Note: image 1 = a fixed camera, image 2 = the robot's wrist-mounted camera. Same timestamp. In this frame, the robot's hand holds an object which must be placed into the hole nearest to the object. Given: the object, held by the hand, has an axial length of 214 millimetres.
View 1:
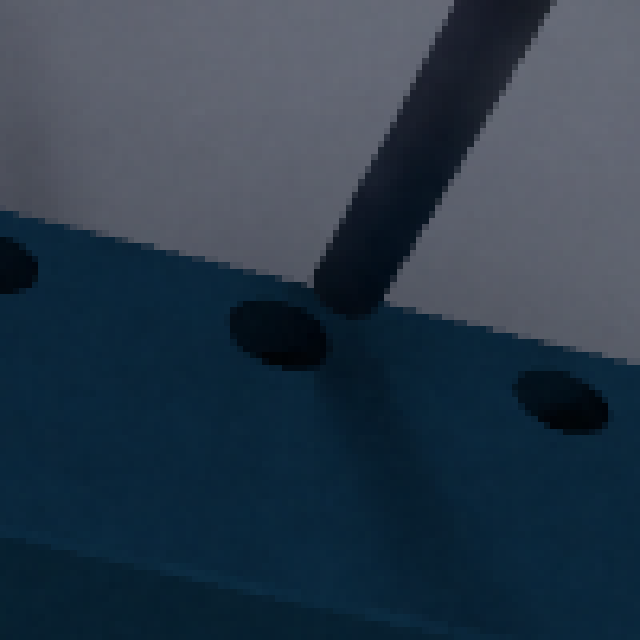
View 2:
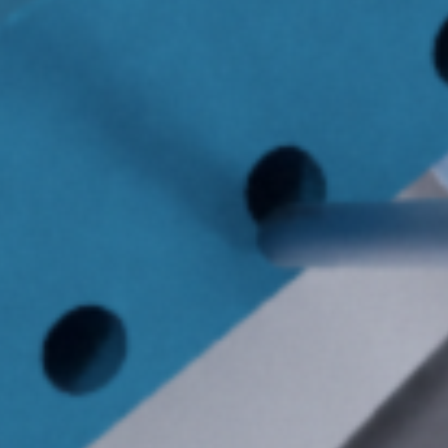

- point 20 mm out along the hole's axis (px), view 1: [345, 127]
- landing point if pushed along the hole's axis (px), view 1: [329, 338]
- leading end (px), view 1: [346, 288]
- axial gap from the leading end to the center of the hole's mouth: 5.1 mm
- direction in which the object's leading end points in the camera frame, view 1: [-0.27, 0.56, 0.78]
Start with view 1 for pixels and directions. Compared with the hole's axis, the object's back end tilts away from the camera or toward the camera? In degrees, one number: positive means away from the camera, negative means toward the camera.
-19
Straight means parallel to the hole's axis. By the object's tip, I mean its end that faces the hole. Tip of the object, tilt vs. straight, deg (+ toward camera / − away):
-19°
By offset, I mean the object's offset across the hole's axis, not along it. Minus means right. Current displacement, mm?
-4.0 mm
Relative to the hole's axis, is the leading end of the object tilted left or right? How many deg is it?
7 degrees left
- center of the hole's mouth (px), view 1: [279, 333]
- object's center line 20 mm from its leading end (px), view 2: [357, 229]
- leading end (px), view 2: [286, 236]
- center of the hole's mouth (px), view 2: [286, 191]
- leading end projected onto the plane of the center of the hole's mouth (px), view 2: [257, 226]
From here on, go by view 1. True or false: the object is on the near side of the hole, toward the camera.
False
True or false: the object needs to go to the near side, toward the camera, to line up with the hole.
True
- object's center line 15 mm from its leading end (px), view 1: [410, 179]
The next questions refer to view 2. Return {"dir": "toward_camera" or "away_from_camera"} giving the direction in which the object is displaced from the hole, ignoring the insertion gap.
{"dir": "toward_camera"}
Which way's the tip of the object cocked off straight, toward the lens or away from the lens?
Away
